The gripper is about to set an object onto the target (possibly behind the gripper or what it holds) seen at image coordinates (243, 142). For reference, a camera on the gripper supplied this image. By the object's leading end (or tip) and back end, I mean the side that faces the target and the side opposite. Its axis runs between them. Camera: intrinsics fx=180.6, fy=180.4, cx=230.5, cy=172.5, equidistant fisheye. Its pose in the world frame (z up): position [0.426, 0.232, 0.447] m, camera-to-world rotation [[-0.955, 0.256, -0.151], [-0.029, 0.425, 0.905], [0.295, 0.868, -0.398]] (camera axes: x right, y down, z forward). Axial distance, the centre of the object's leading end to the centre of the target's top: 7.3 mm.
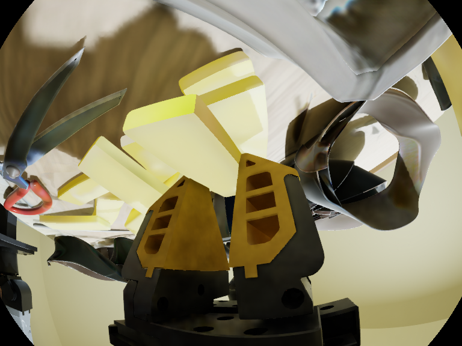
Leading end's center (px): [212, 155]
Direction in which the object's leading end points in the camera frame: [-0.13, -0.91, 0.40]
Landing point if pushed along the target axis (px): [209, 144]
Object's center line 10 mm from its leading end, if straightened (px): [217, 171]
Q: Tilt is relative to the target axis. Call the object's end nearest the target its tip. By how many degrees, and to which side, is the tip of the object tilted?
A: 10° to the right
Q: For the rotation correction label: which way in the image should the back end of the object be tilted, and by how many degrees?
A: Right, 10°
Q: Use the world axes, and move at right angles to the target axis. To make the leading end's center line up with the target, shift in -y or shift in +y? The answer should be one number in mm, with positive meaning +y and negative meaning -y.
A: 5.9
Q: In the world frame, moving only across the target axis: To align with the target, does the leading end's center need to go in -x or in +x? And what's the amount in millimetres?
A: -x, 20.4 mm
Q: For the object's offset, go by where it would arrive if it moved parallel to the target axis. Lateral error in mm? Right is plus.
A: -18.8 mm
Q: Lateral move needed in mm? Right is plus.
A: 18.8 mm
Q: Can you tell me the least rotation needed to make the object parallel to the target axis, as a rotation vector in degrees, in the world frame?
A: [1, -10, 0]
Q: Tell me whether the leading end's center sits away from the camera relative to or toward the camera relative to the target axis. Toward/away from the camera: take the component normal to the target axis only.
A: Toward
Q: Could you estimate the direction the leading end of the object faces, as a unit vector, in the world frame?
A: [-0.17, -0.02, -0.99]
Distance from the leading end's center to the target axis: 21.3 mm
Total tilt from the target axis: 10°
